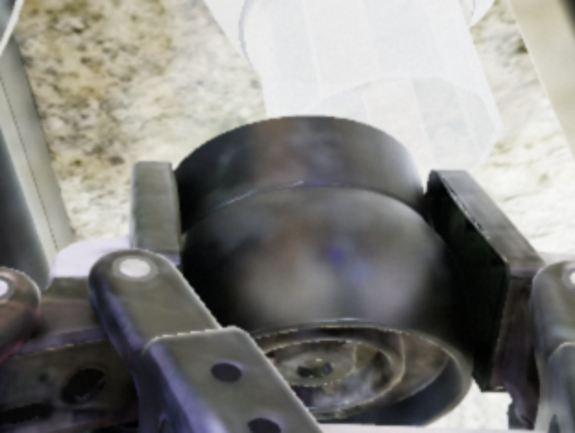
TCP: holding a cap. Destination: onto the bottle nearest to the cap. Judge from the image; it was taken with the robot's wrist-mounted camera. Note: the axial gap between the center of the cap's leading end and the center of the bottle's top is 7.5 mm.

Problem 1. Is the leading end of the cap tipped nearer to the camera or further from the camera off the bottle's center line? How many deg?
further, 1°

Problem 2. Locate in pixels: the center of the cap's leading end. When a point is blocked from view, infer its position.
x=288, y=198

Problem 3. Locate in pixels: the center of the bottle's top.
x=385, y=146

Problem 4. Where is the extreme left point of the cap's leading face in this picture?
x=165, y=219

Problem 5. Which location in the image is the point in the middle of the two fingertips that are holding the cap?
x=294, y=204

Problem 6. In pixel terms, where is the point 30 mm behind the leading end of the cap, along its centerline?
x=310, y=343

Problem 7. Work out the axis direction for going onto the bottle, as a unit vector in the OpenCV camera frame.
[0.00, -0.77, 0.64]

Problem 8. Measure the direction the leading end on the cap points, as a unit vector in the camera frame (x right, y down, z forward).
[0.01, -0.76, 0.65]

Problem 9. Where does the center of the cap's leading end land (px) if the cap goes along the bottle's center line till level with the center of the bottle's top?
x=283, y=166

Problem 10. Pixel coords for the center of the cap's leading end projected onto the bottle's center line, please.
x=393, y=178

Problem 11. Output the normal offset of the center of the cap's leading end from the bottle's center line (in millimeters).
19.0 mm
